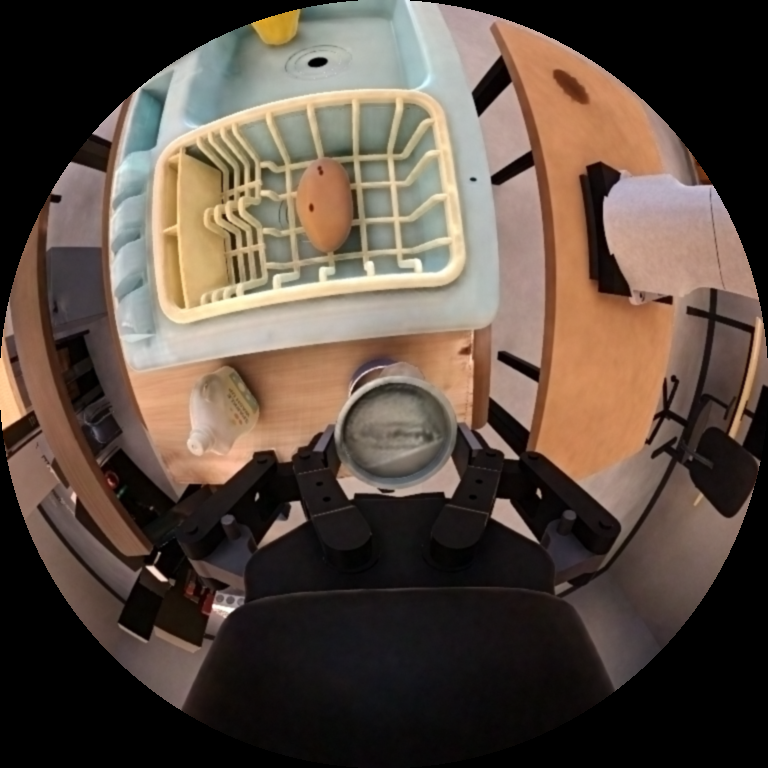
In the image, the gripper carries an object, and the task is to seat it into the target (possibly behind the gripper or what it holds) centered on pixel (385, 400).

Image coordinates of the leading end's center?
(395, 432)
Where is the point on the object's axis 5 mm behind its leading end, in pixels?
(396, 435)
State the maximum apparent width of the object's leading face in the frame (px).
102 px
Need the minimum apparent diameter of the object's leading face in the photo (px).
93 px
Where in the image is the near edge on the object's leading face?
(381, 383)
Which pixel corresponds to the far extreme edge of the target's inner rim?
(393, 429)
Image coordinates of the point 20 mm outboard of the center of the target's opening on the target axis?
(388, 411)
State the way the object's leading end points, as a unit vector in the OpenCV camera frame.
[-0.08, -0.22, 0.97]
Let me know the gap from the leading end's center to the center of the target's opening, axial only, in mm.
80 mm
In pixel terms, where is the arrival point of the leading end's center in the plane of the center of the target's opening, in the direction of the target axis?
(380, 382)
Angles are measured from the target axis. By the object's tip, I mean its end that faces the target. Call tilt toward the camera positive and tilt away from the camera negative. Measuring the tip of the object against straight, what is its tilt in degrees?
-8°
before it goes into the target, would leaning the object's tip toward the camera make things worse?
no
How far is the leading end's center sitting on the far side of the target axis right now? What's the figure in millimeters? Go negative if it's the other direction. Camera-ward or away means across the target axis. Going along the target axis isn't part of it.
-17
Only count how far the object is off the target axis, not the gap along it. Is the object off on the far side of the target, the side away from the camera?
No
